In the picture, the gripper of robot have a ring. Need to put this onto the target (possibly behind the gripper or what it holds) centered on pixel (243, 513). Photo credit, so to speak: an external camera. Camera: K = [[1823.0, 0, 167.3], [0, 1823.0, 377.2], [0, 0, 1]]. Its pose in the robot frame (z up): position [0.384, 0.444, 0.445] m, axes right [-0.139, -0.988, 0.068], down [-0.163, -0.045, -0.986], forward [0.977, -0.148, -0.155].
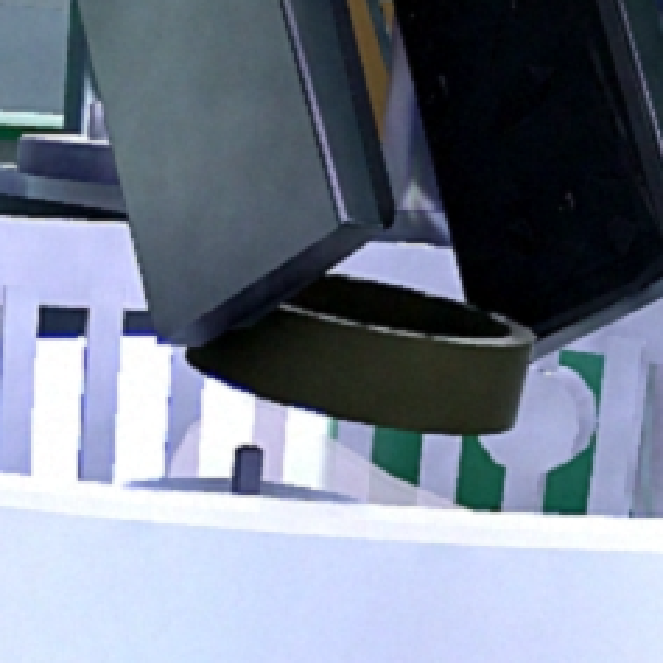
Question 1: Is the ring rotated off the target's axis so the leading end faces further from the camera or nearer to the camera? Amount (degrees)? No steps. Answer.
further, 2.4°
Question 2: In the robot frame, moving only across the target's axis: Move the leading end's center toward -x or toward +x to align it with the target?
-x
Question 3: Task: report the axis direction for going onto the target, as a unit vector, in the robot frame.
[0.00, 0.00, -1.00]
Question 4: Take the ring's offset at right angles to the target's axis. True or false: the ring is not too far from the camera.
False
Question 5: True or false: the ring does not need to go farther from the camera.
True
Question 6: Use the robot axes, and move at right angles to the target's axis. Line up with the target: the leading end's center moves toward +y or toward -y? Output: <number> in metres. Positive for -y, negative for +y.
-0.009
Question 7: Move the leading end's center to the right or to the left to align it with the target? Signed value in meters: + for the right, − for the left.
-0.008
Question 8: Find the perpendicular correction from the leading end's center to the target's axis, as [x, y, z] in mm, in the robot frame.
[-2.2, 8.7, 0.0]
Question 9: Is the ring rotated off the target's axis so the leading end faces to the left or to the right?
left
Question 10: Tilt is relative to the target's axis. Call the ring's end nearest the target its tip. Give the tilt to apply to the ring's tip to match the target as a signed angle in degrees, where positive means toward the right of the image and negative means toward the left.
+6.9°
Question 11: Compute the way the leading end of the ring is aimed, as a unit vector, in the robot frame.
[0.07, 0.11, -0.99]
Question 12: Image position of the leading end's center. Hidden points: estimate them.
(349, 386)
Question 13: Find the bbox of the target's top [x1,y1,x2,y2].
[71, 475, 417, 558]
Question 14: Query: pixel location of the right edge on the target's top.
(417, 528)
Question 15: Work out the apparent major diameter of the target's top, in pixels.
347 px
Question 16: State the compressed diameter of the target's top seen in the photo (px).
78 px
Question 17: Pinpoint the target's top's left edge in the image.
(71, 498)
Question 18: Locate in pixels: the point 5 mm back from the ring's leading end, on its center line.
(361, 329)
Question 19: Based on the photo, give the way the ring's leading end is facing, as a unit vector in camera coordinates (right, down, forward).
[-0.18, 0.96, 0.20]
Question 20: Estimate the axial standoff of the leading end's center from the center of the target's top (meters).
0.011 m
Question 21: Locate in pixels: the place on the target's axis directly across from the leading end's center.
(253, 385)
